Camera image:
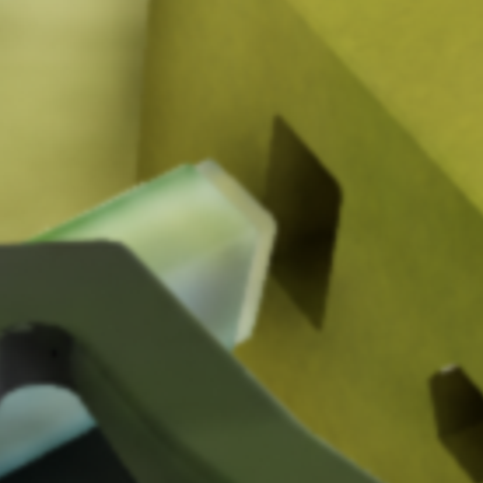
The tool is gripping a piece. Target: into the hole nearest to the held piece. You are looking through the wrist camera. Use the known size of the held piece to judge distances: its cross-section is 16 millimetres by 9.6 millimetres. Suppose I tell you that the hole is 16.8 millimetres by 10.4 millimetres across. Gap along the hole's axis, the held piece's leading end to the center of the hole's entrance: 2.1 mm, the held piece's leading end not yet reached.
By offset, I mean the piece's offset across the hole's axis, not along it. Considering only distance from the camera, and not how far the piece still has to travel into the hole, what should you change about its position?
Move it closer to the camera
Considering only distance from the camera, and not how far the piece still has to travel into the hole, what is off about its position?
It is too far from the camera
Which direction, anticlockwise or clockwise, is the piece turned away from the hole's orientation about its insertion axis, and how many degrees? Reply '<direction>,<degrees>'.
clockwise,4
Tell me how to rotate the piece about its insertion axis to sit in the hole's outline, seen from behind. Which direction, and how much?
Counterclockwise, 4 degrees
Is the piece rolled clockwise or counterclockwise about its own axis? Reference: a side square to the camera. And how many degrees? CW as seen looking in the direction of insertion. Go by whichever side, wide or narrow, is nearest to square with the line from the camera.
33° counterclockwise
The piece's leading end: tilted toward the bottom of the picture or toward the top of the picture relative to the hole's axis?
Up
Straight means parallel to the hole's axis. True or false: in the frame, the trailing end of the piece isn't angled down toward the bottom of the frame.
False
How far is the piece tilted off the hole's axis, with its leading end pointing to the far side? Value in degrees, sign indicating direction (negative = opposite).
7
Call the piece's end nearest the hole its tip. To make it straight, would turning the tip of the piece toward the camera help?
Yes
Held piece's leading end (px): [236, 246]
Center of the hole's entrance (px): [298, 224]
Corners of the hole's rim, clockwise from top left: [274, 109], [343, 188], [321, 336], [256, 256]
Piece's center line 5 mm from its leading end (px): [190, 269]
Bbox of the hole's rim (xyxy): [256, 109, 343, 336]
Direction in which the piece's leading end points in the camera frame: [0.79, -0.38, 0.49]
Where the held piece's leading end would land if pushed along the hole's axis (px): [257, 238]
